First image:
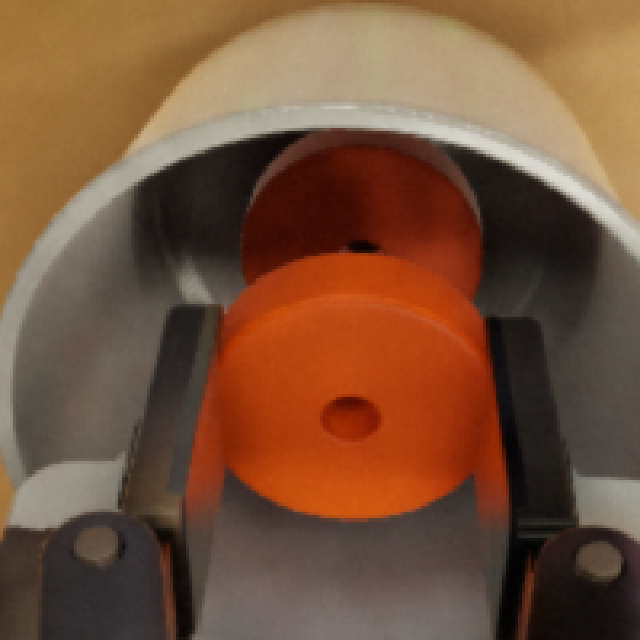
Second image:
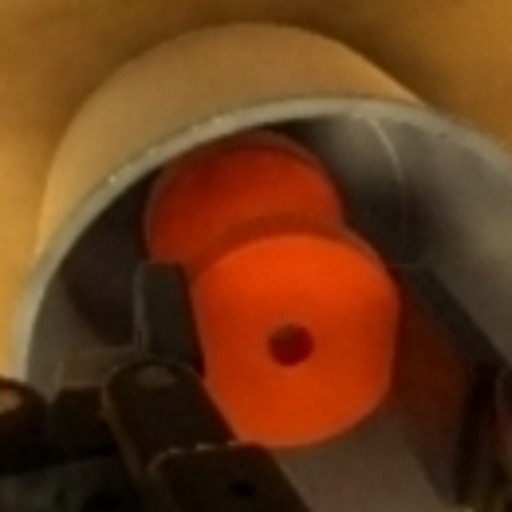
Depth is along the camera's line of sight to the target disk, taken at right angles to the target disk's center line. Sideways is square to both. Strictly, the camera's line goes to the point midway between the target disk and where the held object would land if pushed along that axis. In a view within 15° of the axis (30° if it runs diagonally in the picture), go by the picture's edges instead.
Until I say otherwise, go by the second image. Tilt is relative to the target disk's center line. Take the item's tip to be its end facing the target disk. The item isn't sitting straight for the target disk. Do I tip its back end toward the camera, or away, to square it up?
Away
